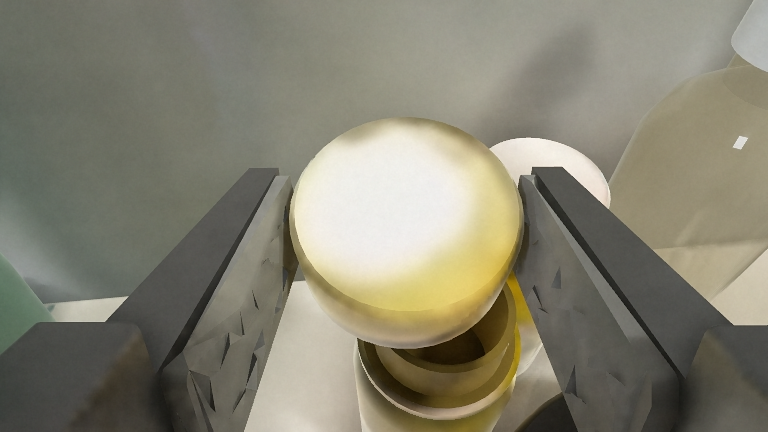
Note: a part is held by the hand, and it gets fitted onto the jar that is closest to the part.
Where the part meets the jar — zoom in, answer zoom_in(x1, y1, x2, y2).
zoom_in(160, 52, 540, 432)
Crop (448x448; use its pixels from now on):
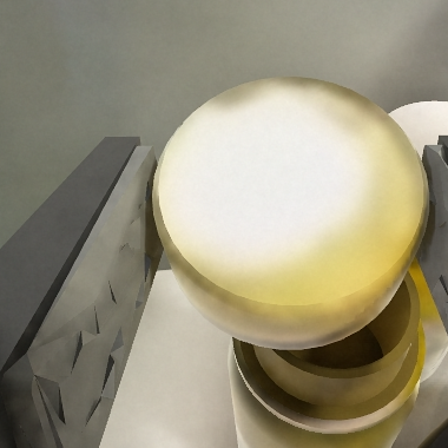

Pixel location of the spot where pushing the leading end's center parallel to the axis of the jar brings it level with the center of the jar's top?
(284,291)

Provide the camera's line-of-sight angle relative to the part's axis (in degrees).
25

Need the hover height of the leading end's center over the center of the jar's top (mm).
15.3

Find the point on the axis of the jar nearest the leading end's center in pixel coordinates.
(345,236)

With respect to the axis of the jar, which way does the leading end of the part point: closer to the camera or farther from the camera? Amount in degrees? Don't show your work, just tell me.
12° farther

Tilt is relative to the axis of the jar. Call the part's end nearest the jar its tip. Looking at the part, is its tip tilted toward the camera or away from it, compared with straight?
away

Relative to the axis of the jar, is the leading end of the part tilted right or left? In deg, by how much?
1° left

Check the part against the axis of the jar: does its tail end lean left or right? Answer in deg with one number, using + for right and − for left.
1

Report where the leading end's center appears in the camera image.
(287,232)

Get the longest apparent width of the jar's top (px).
173

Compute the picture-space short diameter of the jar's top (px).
147

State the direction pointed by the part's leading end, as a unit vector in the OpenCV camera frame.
[0.02, 0.49, 0.87]

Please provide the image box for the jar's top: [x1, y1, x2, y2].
[250, 229, 420, 377]

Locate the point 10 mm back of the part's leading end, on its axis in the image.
(289,196)

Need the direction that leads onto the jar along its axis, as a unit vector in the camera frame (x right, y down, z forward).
[0.00, 0.66, 0.75]
